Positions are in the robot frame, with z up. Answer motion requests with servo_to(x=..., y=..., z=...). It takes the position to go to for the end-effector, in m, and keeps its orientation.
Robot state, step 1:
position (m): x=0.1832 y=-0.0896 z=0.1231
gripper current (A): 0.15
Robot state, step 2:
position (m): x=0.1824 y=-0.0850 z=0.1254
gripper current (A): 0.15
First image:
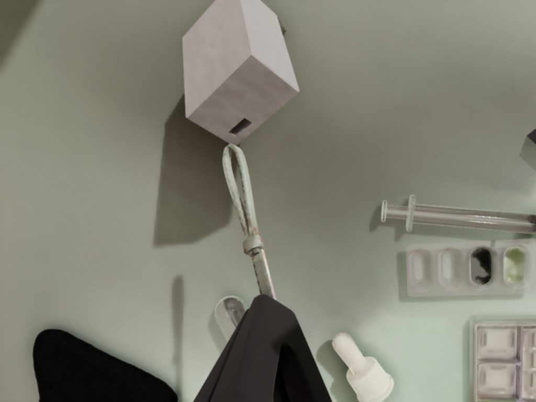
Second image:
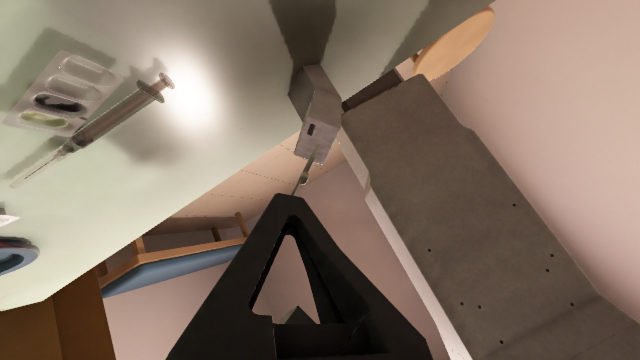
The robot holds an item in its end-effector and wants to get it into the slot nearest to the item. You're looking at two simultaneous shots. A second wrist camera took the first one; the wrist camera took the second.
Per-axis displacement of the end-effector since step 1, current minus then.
x=-0.0008 y=0.0046 z=0.0023

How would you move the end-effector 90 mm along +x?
servo_to(x=0.2724, y=-0.0850, z=0.1254)
